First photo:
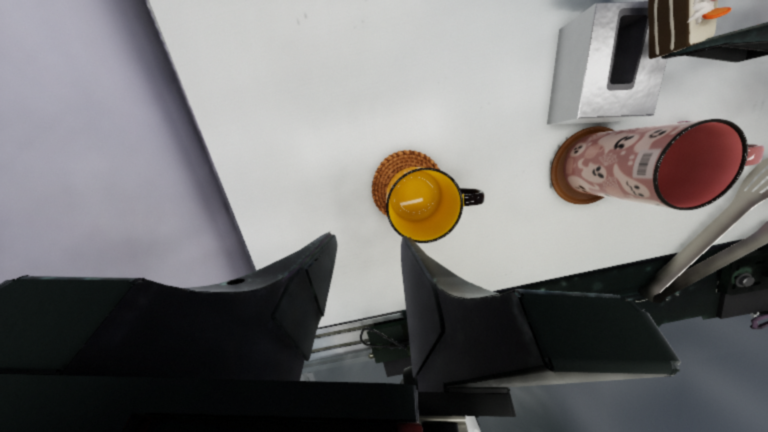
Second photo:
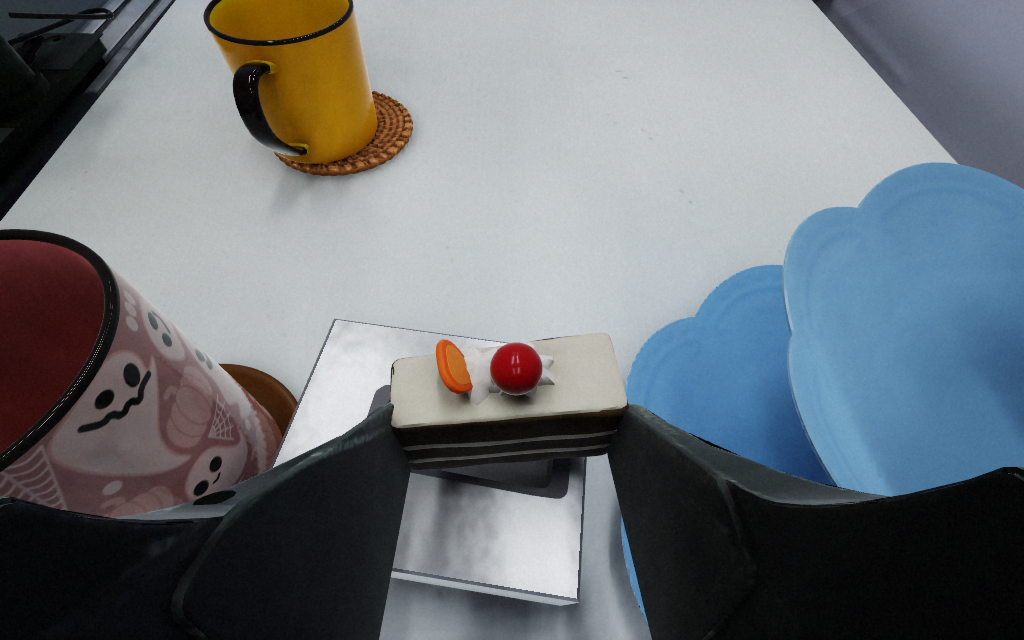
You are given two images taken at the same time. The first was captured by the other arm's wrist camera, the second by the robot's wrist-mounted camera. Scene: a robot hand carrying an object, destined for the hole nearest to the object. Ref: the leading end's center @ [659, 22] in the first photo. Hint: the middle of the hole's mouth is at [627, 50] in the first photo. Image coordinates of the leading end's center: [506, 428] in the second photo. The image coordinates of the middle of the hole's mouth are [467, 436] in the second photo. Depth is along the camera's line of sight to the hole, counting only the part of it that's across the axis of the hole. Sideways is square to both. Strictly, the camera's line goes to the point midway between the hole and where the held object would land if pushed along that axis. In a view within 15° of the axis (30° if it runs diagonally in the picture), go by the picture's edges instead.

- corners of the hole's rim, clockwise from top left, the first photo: [620, 15], [648, 14], [633, 83], [607, 84]
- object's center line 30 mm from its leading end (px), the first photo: [697, 3]
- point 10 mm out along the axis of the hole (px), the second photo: [465, 427]
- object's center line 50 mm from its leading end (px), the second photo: [506, 350]
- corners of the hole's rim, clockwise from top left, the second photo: [392, 388], [557, 412], [550, 489], [369, 461]
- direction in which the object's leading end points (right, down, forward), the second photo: [-0.01, 0.59, 0.81]
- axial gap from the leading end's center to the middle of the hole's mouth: 24.7 mm
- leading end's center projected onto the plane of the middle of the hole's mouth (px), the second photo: [505, 450]
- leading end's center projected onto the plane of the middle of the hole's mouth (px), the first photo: [633, 34]
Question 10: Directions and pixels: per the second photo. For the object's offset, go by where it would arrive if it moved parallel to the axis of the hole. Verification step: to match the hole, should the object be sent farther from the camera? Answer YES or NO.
YES
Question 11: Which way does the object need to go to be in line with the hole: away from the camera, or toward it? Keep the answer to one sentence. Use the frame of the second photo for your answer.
It needs to go away from the camera.
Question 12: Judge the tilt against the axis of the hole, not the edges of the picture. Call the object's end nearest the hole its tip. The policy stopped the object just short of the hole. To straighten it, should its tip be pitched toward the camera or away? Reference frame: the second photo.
Its tip should be pitched away from the camera.
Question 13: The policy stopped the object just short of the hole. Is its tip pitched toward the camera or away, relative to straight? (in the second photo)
Its tip is pitched toward the camera.
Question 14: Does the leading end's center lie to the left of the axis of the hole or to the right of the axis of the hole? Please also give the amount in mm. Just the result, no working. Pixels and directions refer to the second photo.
right, 14.3 mm
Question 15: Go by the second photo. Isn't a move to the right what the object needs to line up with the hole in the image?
No
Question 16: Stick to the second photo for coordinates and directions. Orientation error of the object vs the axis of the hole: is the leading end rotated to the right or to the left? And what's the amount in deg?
right, 1°
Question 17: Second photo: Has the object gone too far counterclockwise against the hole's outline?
Yes
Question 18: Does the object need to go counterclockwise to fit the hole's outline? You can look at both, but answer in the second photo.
No
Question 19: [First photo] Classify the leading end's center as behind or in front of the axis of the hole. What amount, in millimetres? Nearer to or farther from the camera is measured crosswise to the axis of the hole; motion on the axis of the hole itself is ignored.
behind, 8.6 mm
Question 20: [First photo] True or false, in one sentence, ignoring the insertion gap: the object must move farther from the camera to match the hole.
False, it must not move farther from the camera.
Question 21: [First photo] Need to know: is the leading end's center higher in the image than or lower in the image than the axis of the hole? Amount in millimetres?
higher, 13.2 mm
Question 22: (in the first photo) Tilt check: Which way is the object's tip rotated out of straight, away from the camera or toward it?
The tip is rotated 3° away from the camera.
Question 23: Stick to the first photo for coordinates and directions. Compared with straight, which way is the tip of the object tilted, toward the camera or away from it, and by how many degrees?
Away from the camera, 3°
